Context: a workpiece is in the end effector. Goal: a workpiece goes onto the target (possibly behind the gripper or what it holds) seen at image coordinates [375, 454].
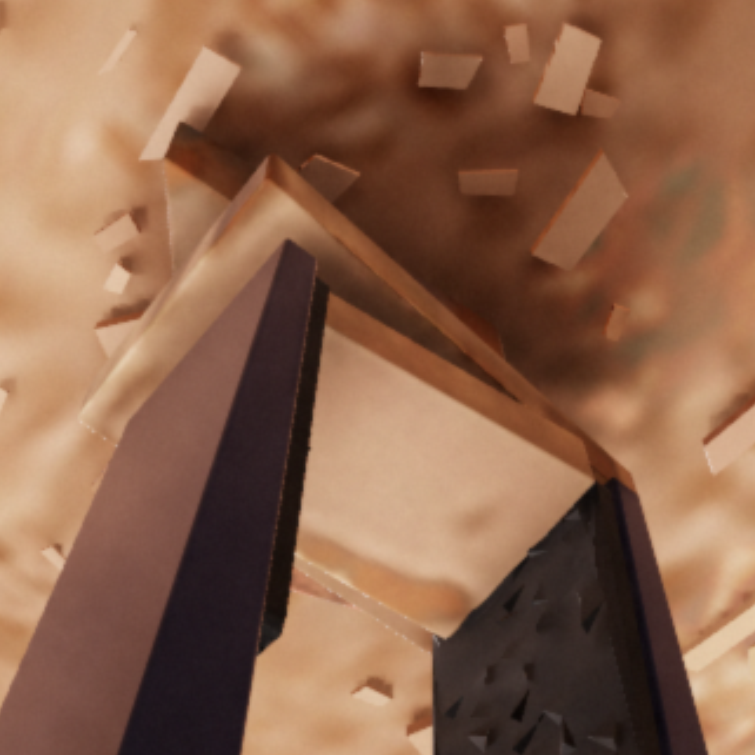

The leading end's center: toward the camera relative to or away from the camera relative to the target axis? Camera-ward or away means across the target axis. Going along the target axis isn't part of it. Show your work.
Leading end at (385, 445), target at (375, 454)
Gap along the axis ≈ 2.9 mm
Pushed straight on, it lands at (384, 431)
Its miss has a component of 22.1 px toward the camera
Scale that way ≈ 8.41 px/mm
Offset = 22.1 / 8.41 = 2.6 mm
So: toward

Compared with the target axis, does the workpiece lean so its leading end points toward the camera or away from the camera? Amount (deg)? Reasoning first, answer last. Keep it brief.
If it were straight, the workpiece would be seen about 29° from end-on
It's seen about 29° from end-on
Its back end leans 29 - 29 = 0°
So: 0°

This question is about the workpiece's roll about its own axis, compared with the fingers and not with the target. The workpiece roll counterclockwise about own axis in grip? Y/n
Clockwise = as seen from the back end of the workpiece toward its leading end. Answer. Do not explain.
yes

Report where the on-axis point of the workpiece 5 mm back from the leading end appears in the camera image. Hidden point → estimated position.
(386, 470)

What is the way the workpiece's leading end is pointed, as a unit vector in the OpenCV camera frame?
[0.01, -0.30, 0.95]

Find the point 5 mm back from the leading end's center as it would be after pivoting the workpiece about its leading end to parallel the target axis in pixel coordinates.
(385, 470)

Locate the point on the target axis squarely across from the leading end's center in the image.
(375, 468)

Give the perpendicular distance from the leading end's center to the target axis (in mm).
2.8
